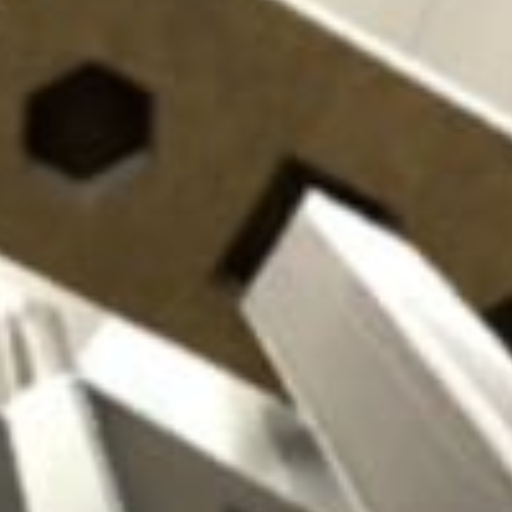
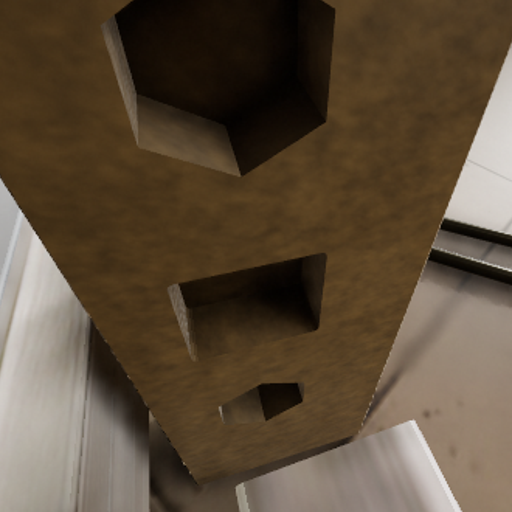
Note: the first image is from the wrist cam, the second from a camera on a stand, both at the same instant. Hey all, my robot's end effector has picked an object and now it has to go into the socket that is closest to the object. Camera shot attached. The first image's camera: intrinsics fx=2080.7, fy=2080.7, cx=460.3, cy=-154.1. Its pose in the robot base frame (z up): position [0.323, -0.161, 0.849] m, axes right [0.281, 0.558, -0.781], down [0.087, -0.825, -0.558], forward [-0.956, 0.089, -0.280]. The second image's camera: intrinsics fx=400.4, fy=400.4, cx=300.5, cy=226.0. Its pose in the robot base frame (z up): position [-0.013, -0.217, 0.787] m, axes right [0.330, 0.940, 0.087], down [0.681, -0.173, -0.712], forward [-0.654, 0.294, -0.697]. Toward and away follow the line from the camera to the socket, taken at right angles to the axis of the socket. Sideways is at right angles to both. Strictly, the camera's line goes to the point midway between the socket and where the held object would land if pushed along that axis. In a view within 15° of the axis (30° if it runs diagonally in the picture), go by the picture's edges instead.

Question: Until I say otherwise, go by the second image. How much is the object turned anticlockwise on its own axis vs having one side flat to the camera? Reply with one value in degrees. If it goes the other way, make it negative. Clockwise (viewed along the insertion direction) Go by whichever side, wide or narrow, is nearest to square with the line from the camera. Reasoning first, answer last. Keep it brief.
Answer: Across its leading end, its midline runs from [240, 506] to [397, 446]
Square to the camera, that would run from [242, 509] to [399, 442]
So it's rolled about 9° clockwise
So: -9

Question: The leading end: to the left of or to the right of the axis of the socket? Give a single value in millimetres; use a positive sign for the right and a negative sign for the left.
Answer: 3.8

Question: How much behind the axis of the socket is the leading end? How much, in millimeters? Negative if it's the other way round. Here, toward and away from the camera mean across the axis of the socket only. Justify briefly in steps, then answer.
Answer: The second image: leading end at [323, 475], socket at [254, 311]
The first image: leading end at [328, 277], socket at [308, 250]
Let g be the gap along the axis, d the offset away from the second image's camera, and s the offset to the right in the second image
s ≈ 3.8 mm
In the second image it looks 24.4 mm out along the axis: 0.84 g + 0.54 d - 0.01 s = 24.4
In the first image it looks 0.6 mm across the axis (right is positive): 0.57 d + 0.82 s = 0.6
Solving: g = 31.9 mm, d = -4.4 mm
So: -4.4
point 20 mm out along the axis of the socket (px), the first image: [328, 284]
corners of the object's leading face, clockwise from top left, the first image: [311, 188], [416, 249], [346, 365], [238, 306]
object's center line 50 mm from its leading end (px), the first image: [398, 372]
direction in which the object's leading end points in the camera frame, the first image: [-0.27, -0.09, 0.96]
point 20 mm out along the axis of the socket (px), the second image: [279, 410]
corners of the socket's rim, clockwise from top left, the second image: [165, 286], [327, 251], [318, 330], [192, 362]
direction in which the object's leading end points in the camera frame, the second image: [-0.32, -0.68, 0.66]
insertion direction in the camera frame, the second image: [-0.29, -0.69, 0.67]
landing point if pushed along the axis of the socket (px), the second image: [269, 294]
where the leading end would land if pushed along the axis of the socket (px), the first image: [295, 223]

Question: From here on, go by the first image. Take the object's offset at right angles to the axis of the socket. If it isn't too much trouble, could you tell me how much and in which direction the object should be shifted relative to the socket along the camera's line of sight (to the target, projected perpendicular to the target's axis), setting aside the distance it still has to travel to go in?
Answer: 5.8 mm away from the camera

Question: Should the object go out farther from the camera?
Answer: Yes
